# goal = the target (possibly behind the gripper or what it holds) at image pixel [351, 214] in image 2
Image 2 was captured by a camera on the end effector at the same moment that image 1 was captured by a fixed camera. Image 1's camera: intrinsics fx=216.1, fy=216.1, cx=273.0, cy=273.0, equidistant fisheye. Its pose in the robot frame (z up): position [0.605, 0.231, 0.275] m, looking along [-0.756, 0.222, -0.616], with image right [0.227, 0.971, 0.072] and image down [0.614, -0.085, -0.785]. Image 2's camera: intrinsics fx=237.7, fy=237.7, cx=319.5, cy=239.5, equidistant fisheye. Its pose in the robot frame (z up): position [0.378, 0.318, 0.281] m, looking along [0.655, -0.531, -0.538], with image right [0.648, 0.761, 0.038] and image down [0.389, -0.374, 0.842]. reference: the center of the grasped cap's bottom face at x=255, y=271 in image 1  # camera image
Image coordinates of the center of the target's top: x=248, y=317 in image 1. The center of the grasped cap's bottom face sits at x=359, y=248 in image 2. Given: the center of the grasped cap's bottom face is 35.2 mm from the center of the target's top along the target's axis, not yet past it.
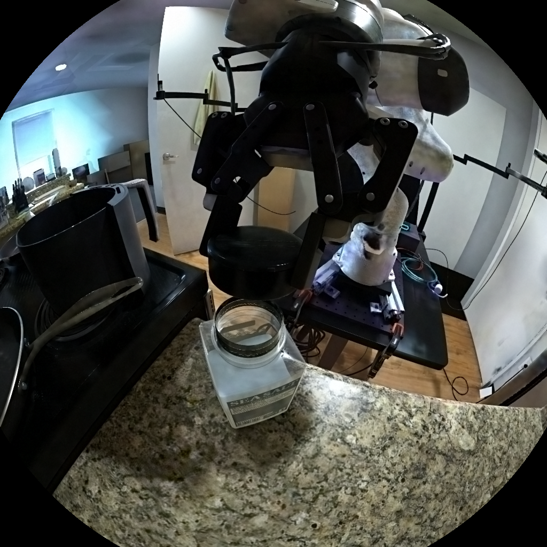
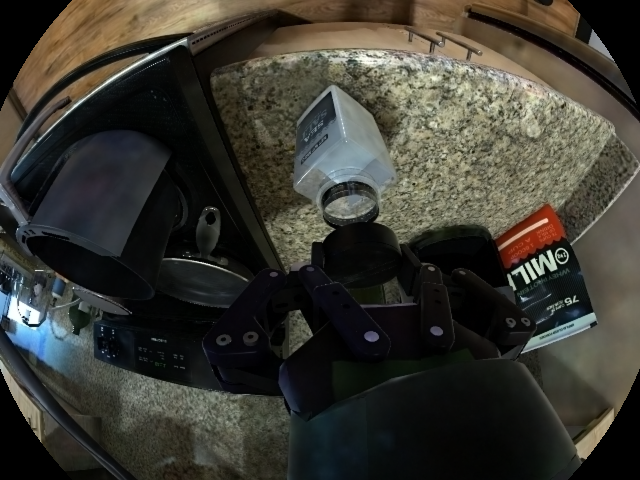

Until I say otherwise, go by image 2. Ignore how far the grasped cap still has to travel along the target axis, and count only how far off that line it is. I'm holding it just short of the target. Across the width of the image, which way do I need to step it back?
To the left.
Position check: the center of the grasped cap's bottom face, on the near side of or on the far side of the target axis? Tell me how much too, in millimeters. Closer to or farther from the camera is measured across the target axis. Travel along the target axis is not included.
Near side, 6.1 mm
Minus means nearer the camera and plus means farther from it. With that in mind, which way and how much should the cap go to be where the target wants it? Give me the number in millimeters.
+6.1 mm
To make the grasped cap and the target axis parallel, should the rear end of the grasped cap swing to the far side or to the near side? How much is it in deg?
Far side, 7°
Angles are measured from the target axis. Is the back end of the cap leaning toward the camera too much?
Yes
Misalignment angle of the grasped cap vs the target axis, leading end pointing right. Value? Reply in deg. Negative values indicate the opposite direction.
0
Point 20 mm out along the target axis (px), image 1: x=248, y=296
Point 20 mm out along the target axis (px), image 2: x=354, y=235
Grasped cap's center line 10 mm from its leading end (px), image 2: x=361, y=259
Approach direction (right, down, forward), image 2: [-0.04, -0.84, 0.54]
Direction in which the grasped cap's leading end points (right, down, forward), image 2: [-0.01, -0.78, 0.63]
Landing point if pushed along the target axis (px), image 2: x=354, y=209
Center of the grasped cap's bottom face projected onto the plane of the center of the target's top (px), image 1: x=255, y=311
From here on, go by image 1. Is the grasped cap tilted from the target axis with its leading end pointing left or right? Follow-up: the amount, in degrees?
Left, 2°
